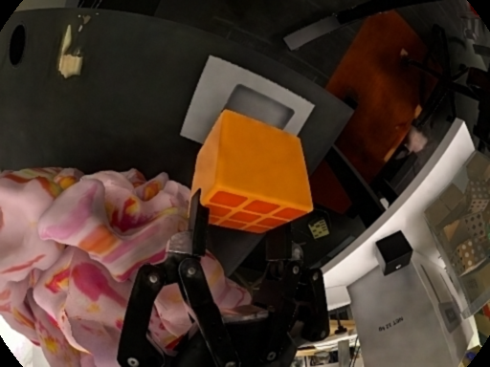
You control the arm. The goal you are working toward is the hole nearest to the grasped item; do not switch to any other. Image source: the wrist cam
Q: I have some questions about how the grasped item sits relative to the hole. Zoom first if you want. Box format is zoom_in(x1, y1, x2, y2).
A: zoom_in(110, 40, 350, 280)
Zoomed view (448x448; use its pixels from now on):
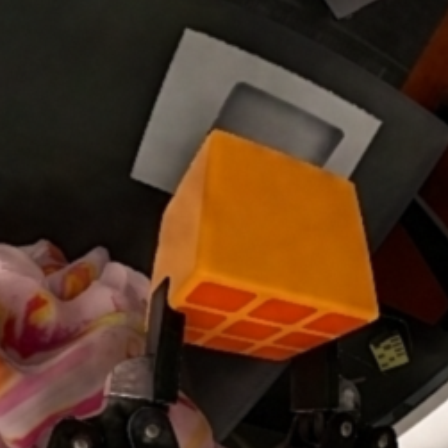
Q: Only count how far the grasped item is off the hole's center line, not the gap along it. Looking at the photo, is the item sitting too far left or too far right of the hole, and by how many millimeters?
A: Too far left, 3.8 mm
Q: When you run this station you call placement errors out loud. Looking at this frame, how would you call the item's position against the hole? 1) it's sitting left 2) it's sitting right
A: 1
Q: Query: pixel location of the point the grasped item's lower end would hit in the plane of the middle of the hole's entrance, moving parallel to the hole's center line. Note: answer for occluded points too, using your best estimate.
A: x=255, y=163
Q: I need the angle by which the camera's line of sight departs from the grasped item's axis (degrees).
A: 49
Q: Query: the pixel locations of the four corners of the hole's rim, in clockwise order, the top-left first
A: x=229, y=76, x=345, y=131, x=292, y=223, x=186, y=177
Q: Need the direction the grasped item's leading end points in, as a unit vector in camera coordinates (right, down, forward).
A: [0.06, -0.86, 0.50]
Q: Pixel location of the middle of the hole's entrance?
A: x=263, y=153
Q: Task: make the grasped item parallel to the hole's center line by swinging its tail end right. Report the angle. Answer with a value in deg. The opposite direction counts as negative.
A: 0
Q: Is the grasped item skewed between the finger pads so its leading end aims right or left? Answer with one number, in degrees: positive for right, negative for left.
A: 5
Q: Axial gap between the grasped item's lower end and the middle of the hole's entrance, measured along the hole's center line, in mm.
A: Hard to tell from this far: probably 29 to 48 mm. A closer look would settle it.
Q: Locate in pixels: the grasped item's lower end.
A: x=252, y=196
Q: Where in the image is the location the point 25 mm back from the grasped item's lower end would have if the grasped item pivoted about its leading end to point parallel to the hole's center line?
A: x=249, y=224
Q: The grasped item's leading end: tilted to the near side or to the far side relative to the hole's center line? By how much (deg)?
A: 26° to the near side
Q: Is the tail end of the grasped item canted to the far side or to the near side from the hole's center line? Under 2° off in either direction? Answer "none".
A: far side
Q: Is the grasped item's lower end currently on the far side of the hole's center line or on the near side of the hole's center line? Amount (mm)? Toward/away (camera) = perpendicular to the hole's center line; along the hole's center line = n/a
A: 5.5 mm to the far side
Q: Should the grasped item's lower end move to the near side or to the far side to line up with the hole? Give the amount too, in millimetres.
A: 5.5 mm to the near side
